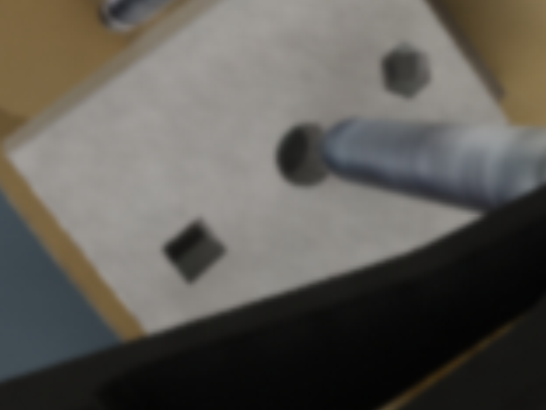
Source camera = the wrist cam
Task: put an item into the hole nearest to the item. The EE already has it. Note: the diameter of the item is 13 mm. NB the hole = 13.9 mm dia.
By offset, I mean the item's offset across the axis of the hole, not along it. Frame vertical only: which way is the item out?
Toward the top

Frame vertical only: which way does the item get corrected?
Toward the bottom

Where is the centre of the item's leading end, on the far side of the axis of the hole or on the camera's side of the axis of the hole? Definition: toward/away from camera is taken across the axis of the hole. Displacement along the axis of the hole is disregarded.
far side

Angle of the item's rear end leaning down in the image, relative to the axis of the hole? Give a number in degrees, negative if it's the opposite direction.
-1.6
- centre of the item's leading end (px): (329, 146)
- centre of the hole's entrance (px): (307, 154)
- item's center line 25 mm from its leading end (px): (368, 152)
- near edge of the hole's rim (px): (277, 147)
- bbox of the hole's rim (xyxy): [276, 123, 336, 187]

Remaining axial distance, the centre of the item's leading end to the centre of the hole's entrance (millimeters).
Hard to tell at this size: about 1 to 25 mm. A closer look would settle it.
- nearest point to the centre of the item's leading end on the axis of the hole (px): (317, 157)
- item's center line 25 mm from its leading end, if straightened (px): (368, 155)
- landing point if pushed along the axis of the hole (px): (319, 144)
